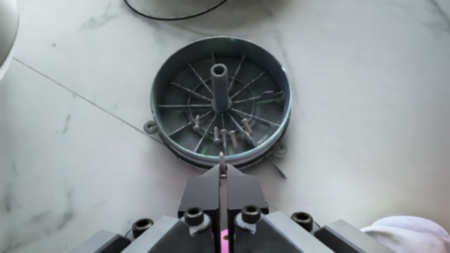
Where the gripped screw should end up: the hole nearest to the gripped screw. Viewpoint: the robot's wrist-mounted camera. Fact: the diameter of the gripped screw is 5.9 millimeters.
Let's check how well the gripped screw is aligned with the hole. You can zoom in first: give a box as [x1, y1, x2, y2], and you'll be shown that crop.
[130, 93, 290, 253]
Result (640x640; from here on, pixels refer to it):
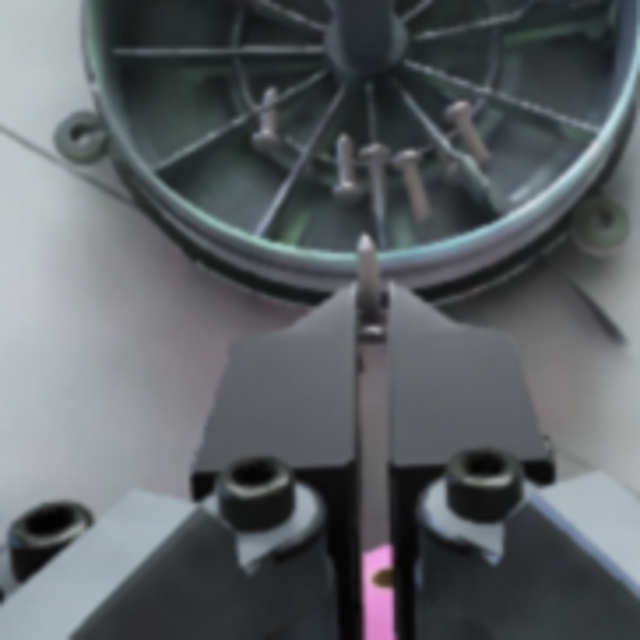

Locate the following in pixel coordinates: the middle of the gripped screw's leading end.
(374, 347)

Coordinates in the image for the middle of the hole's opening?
(395, 577)

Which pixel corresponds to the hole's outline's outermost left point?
(371, 579)

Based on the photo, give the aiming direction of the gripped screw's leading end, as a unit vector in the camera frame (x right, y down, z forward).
[0.09, 0.98, -0.19]

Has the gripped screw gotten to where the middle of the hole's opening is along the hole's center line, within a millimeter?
No

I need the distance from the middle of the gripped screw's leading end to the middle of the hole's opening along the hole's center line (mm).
34.5 mm

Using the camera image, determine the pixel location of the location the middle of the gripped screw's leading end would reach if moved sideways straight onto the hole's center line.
(375, 337)

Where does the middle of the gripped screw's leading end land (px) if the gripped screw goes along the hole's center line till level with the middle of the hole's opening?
(395, 598)

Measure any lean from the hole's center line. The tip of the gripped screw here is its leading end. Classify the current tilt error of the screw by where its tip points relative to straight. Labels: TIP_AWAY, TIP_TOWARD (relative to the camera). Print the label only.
TIP_TOWARD

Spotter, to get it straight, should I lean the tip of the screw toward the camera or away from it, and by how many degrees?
Away from the camera, 11°

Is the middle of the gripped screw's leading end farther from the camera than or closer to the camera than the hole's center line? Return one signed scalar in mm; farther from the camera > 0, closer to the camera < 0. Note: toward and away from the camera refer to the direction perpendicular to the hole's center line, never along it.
-6.2

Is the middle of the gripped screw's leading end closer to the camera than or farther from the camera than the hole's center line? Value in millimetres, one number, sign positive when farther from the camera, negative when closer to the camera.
-6.2

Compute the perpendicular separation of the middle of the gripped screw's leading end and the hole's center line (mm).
6.2 mm
